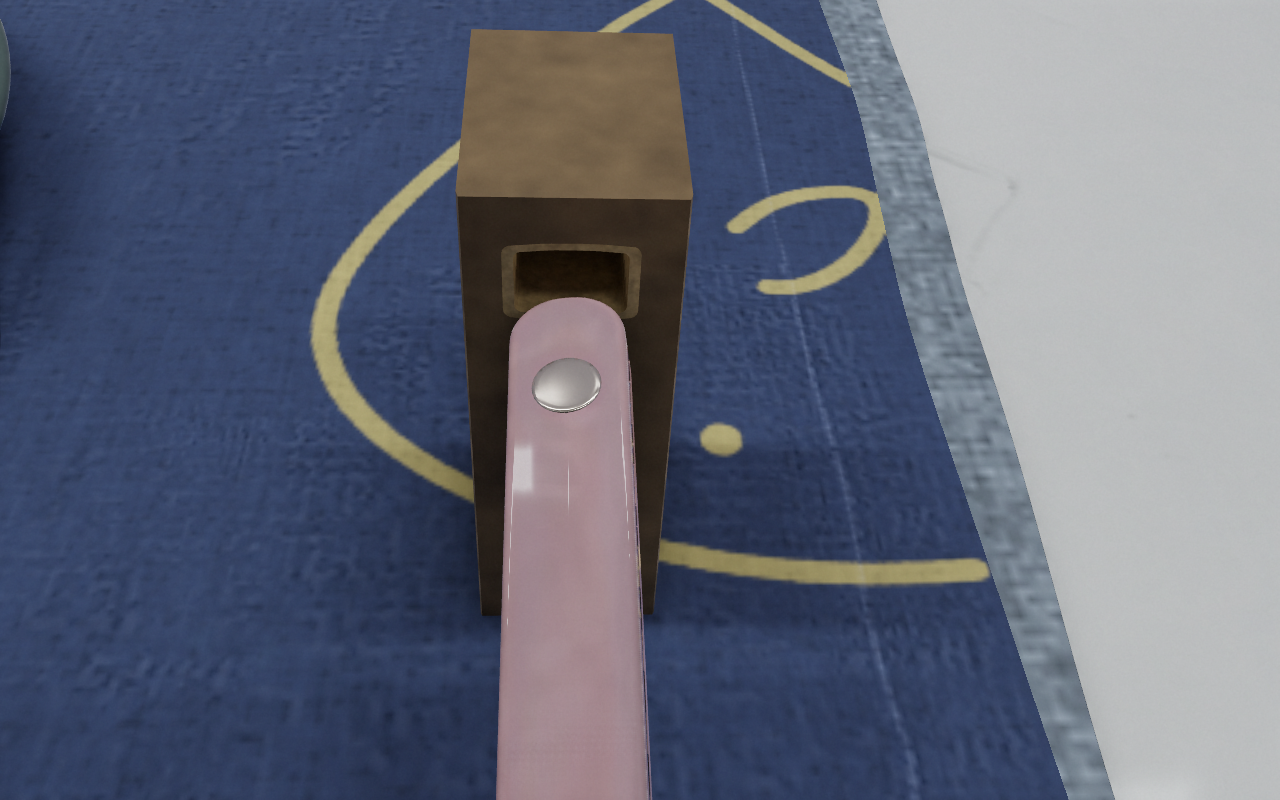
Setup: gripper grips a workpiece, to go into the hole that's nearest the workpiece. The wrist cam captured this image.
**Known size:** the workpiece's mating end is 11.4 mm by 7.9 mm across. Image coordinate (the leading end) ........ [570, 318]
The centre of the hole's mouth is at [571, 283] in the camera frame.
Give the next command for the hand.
Swing the workpiece's rear end 8 deg nearer to the camera, pivoting on its leading end. Roll it 8 deg clockwise, as seen from its rear end. Move the workpiece 1.7 mm further from the camera. Then guide it straight in.
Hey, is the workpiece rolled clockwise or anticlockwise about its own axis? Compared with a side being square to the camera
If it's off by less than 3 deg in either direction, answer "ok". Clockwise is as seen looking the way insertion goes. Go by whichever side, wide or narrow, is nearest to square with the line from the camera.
anticlockwise
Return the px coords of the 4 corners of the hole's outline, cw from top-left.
[512, 249], [630, 251], [626, 314], [514, 313]
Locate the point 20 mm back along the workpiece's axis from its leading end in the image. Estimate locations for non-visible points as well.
[572, 482]
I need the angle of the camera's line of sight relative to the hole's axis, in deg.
39
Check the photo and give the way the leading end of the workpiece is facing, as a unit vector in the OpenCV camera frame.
[-0.04, -0.79, 0.61]
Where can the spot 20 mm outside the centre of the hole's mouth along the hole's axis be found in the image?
[572, 415]
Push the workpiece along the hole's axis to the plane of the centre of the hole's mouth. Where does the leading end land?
[570, 270]
